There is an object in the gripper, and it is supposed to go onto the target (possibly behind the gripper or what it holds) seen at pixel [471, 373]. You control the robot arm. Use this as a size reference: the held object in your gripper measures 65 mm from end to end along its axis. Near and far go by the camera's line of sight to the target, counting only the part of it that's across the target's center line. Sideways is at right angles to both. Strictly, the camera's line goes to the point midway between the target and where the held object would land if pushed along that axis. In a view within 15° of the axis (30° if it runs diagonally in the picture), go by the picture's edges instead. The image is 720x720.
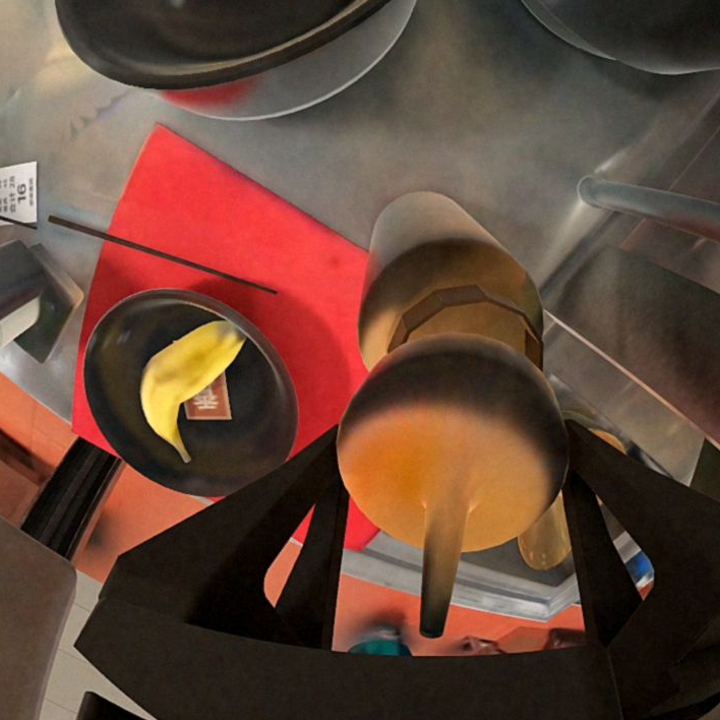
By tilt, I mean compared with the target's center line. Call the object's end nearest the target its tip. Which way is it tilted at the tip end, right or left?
right
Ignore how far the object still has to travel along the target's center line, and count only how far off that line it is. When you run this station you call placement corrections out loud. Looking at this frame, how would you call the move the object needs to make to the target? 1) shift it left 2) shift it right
2
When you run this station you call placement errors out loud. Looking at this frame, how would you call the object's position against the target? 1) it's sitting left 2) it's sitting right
1
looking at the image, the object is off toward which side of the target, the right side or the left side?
the left side
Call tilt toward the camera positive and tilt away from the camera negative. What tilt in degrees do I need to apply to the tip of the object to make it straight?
+13°
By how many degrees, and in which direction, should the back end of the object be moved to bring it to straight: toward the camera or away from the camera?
13°, away from the camera
